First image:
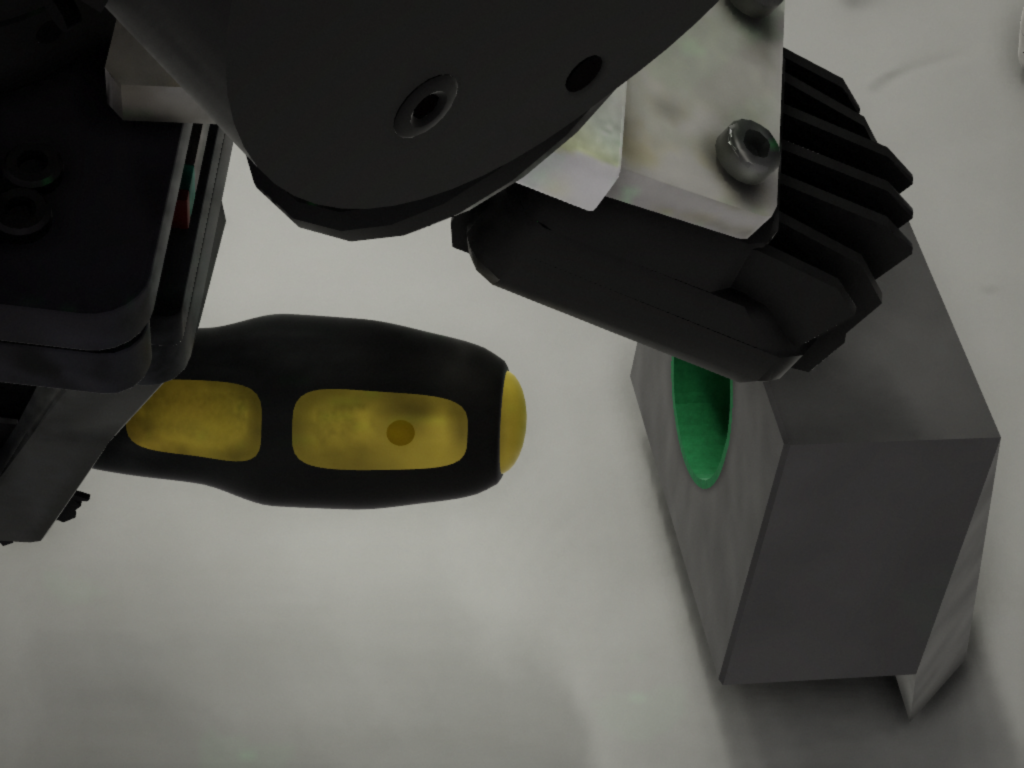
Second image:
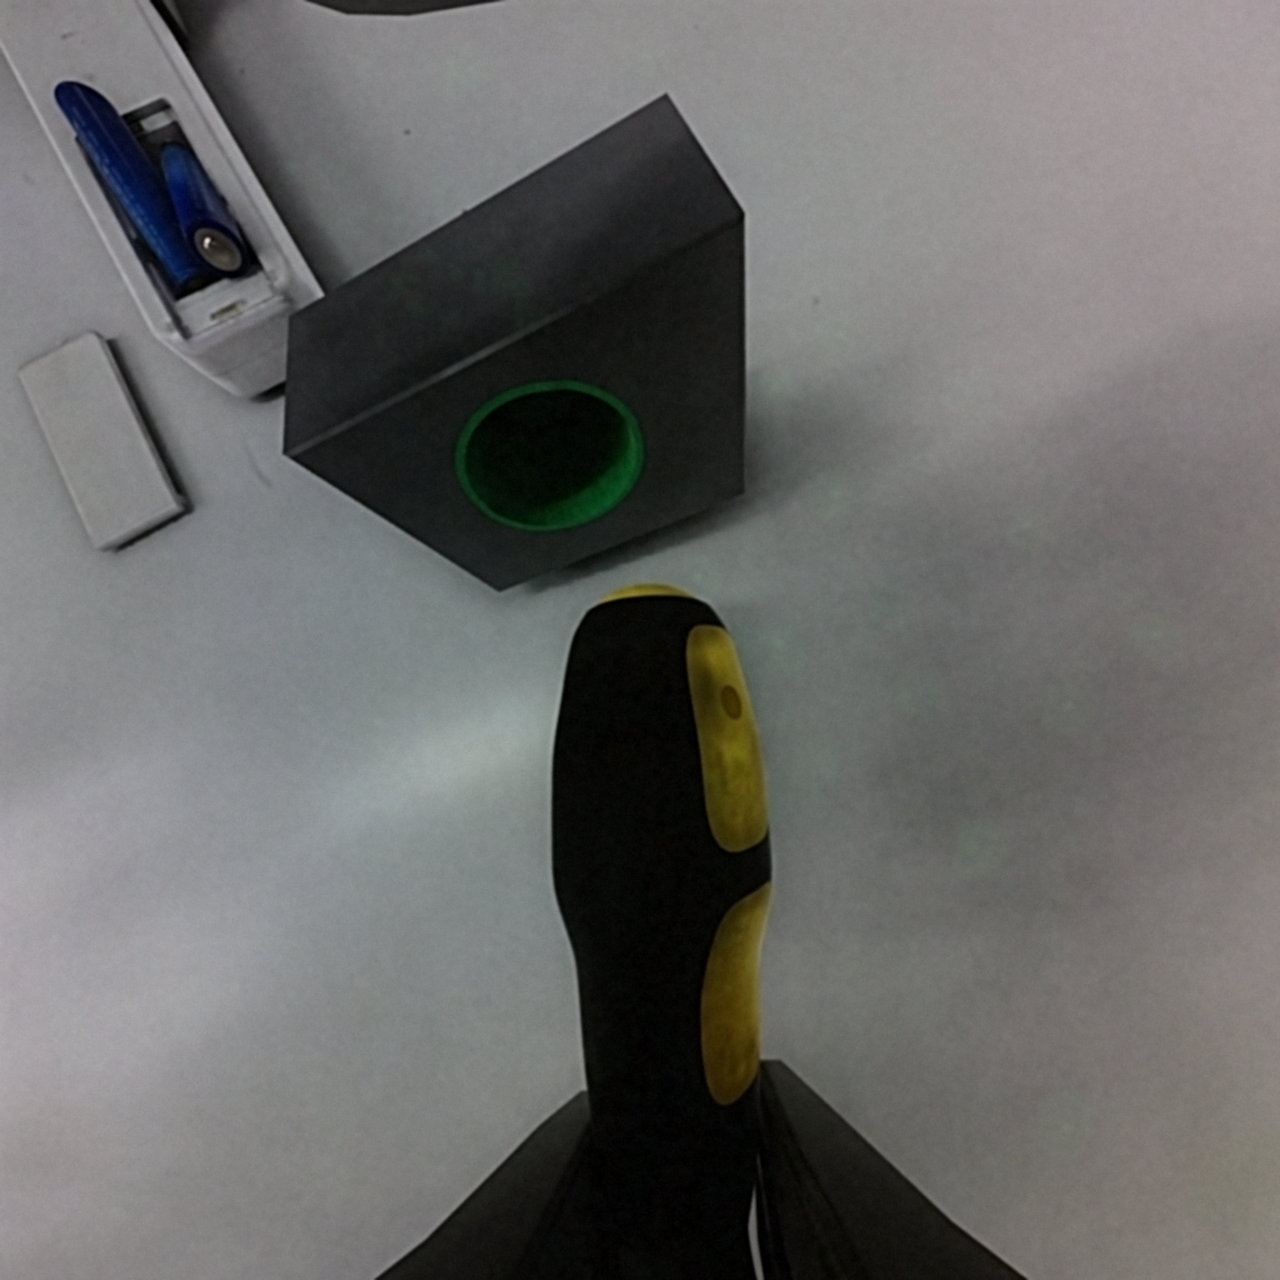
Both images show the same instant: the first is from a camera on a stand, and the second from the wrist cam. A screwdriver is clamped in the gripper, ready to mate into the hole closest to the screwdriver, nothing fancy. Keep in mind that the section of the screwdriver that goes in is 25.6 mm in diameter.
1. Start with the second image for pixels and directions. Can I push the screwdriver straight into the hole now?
No. Tilt the screwdriver's back end 13° to the right and 11° nearer to the camera, pivoting on its leading end. Shift the screwdriver 8.1 mm to the left and 3.2 mm further from the camera. Then guide it straight in.
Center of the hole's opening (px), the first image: [700, 381]
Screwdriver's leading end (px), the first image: [526, 423]
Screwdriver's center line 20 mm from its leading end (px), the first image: [377, 415]
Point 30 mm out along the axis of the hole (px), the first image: [487, 387]
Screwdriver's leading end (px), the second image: [646, 588]
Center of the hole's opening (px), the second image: [555, 470]
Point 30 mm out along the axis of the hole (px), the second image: [598, 637]
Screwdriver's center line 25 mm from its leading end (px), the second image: [657, 783]
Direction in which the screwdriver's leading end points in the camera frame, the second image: [-0.05, -0.99, 0.15]
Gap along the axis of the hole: 26.4 mm
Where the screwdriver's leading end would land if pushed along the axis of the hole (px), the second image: [600, 441]
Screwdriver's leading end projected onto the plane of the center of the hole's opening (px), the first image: [716, 417]
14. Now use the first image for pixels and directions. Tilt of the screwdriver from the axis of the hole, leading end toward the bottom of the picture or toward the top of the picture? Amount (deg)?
5° down
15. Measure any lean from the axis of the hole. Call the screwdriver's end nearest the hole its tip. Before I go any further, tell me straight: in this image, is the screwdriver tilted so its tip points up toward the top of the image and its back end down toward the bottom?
No
